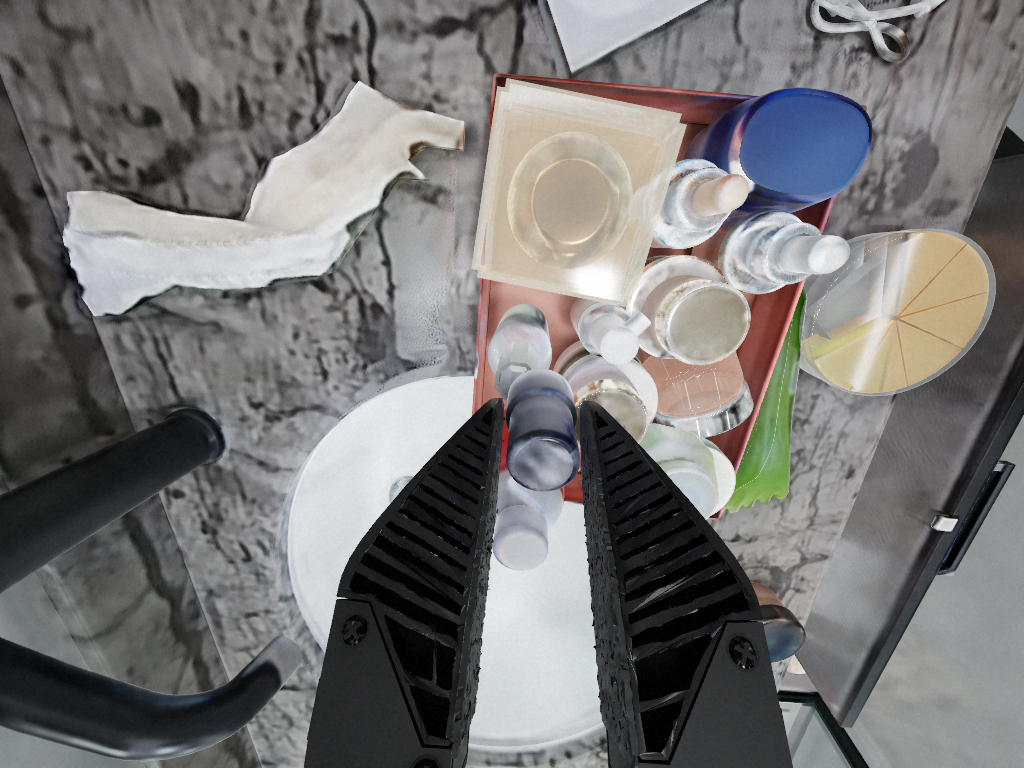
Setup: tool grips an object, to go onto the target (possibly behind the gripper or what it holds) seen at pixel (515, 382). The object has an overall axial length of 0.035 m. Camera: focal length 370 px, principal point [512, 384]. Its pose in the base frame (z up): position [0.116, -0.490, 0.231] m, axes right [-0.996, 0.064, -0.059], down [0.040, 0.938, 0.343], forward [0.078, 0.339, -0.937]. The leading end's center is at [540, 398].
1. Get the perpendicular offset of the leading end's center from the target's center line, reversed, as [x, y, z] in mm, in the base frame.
[8.7, -0.4, 0.0]

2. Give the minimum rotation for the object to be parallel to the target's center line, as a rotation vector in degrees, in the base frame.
[5, 0, 0]

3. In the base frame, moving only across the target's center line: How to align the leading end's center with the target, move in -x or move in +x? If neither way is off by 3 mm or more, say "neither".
+x

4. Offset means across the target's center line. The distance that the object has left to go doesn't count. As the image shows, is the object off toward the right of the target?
Yes

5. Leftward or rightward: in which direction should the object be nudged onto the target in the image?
Leftward

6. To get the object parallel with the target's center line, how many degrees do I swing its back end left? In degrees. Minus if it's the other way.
+0.9

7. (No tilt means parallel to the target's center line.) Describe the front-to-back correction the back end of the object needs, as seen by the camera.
Leaning toward the camera

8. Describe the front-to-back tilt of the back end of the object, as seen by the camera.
Leaning away from the camera
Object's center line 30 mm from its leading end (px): [542, 452]
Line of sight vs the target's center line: 20.0°
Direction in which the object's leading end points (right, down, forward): [0.05, -0.42, 0.91]
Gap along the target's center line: 15 mm
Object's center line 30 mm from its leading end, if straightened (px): [541, 444]
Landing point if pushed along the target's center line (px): [539, 382]
